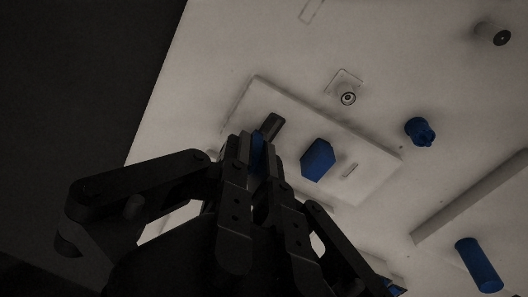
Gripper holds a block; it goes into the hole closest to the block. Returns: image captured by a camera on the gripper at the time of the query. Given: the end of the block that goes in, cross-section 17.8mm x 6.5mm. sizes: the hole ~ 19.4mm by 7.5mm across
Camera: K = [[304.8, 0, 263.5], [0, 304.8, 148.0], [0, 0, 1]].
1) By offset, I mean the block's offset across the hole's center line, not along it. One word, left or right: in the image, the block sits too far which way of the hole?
left
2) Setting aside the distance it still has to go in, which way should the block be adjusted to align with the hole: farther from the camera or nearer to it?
Nearer
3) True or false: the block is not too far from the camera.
False
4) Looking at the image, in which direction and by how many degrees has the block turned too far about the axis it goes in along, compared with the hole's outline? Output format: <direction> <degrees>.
clockwise 8.2
